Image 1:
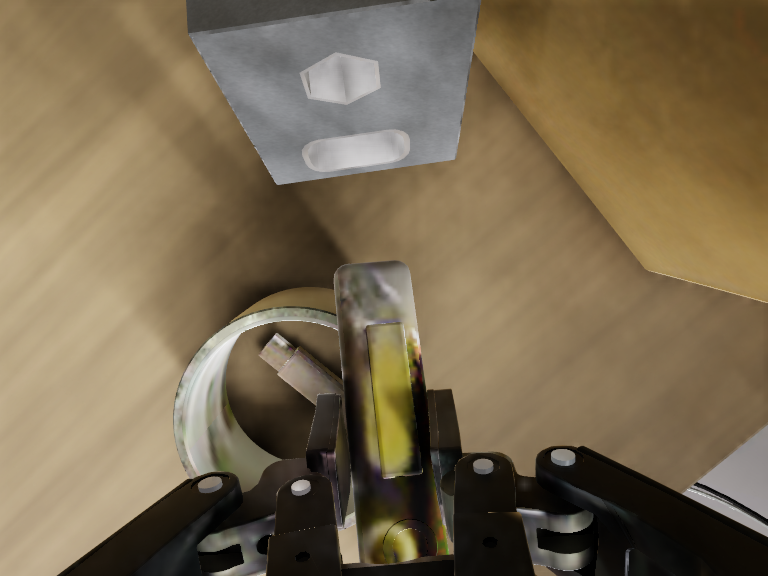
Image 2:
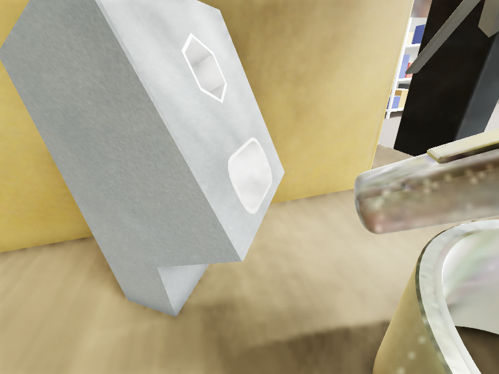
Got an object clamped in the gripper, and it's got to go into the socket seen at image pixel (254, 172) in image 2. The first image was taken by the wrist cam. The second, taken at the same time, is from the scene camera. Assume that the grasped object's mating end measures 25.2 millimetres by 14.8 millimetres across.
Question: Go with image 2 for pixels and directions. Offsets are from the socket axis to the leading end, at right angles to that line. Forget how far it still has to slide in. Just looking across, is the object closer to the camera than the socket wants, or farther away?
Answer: farther away
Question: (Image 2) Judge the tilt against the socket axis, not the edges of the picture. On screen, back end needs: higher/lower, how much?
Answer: Lower, 4°
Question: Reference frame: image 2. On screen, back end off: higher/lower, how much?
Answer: Higher, 4°
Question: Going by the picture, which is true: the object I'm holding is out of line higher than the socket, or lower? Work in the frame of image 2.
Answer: lower
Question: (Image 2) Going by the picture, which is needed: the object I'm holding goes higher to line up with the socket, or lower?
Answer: higher
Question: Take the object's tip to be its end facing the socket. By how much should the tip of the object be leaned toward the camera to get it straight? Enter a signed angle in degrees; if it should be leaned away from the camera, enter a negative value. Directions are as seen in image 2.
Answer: 3°
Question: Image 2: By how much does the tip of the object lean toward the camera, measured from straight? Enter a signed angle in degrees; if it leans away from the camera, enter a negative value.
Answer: -3°
